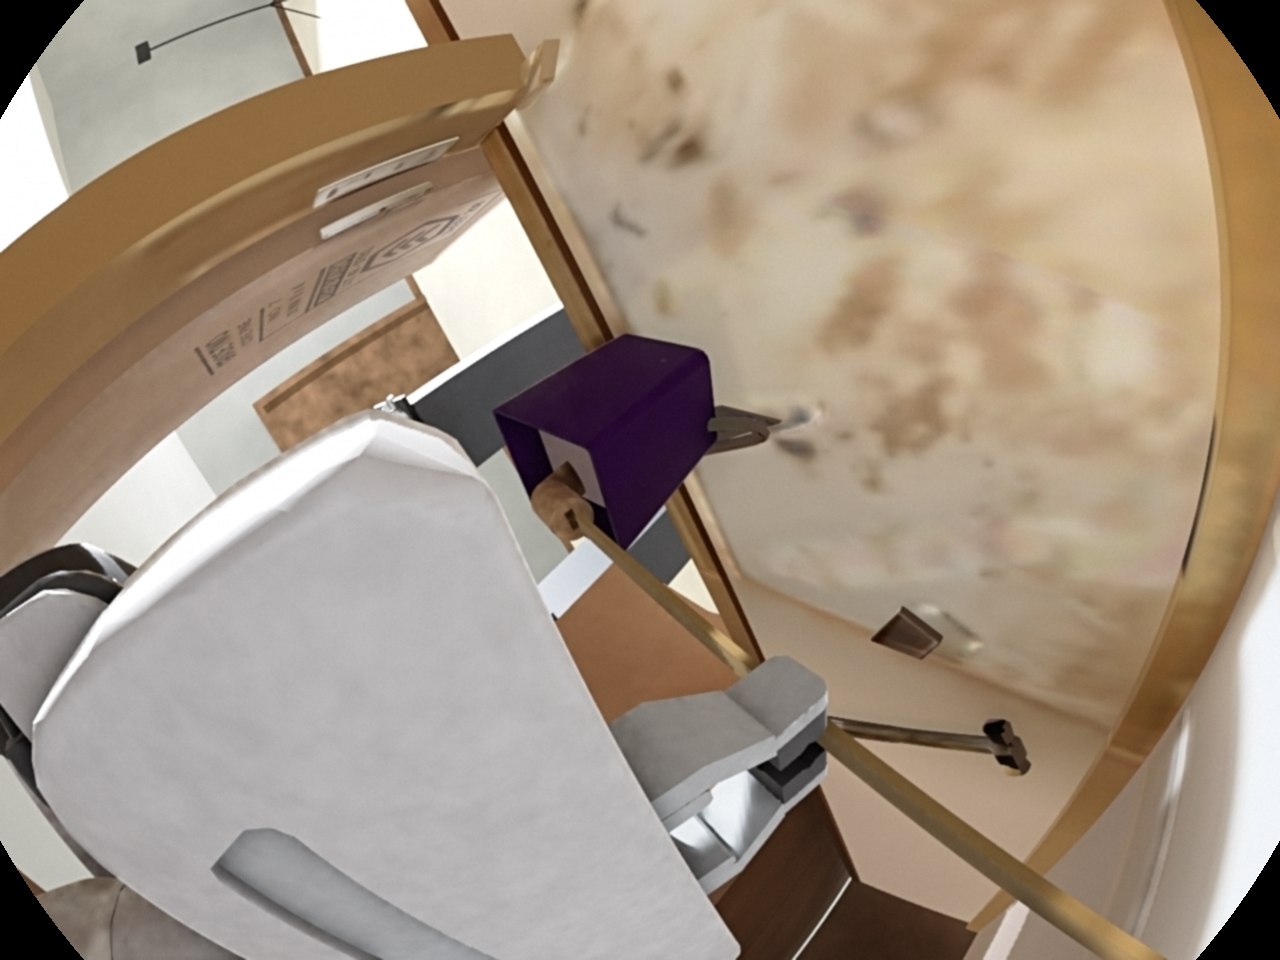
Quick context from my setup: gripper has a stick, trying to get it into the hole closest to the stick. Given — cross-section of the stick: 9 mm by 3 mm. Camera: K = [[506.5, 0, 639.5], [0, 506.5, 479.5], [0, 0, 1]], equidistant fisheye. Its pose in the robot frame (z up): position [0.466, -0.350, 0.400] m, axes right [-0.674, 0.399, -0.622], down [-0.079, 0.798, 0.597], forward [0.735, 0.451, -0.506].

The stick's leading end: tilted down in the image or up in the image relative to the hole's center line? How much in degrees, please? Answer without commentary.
1 degree up
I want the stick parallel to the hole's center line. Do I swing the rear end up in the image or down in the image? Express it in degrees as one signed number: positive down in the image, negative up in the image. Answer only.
-1
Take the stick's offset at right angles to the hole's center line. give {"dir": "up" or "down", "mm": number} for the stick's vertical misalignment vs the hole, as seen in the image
{"dir": "up", "mm": 2.9}
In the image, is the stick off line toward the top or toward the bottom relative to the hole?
Toward the top
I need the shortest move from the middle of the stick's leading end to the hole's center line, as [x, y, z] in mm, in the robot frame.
[0.3, 2.8, 1.0]
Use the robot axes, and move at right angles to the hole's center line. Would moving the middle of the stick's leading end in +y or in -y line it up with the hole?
+y
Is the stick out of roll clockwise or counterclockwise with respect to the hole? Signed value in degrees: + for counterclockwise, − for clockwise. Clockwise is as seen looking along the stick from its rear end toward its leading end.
-8
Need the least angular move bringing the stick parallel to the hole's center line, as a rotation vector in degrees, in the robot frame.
[0, 0, 1]
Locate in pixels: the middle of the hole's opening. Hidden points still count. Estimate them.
[572, 519]
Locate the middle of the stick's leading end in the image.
[580, 522]
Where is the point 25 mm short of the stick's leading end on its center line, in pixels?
[602, 541]
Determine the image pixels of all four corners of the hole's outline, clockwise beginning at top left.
[563, 513], [571, 508], [581, 525], [573, 530]
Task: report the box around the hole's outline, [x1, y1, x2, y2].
[563, 508, 581, 530]
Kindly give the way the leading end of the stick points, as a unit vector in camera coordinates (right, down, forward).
[-0.47, -0.26, 0.84]
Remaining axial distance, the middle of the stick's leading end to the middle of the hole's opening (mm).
12.0 mm
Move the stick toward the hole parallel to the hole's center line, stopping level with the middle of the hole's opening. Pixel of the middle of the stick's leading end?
[571, 514]
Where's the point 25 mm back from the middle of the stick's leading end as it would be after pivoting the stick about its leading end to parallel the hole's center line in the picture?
[602, 540]
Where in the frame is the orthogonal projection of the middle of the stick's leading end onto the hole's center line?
[581, 527]
